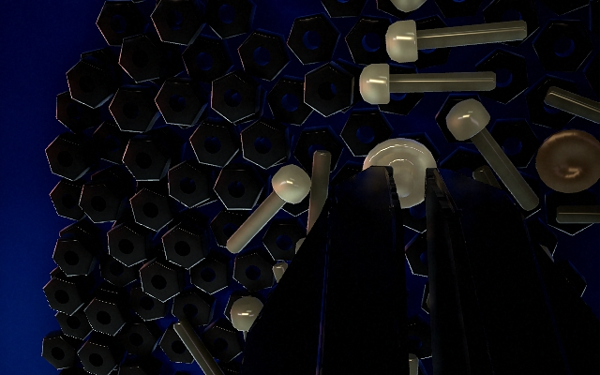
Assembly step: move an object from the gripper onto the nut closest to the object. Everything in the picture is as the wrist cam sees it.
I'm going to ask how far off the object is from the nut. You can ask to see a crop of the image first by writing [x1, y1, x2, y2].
[350, 110, 480, 240]
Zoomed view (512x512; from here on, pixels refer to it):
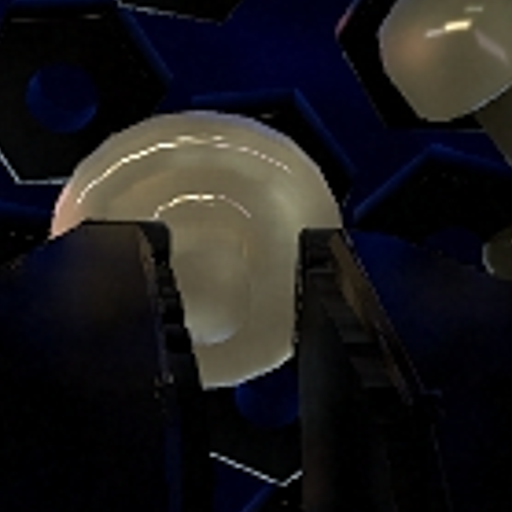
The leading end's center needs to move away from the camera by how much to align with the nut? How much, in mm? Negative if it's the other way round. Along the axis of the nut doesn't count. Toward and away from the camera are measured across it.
-1.1
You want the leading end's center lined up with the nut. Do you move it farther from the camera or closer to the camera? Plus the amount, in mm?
closer, 1.1 mm
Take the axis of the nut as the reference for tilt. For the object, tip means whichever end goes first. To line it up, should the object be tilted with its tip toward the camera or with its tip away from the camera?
Tilt it 7° with its tip away from the camera.
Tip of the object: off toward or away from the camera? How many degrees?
Toward, 7°
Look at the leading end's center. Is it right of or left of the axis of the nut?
left
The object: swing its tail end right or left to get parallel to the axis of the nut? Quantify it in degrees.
left, 10°
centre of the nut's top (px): (248, 197)
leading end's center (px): (194, 243)
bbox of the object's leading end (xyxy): [48, 109, 341, 371]
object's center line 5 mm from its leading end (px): (202, 301)
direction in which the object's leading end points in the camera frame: [0.06, -0.46, 0.89]
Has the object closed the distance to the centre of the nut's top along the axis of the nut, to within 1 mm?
no
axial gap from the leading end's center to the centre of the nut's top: 4.5 mm
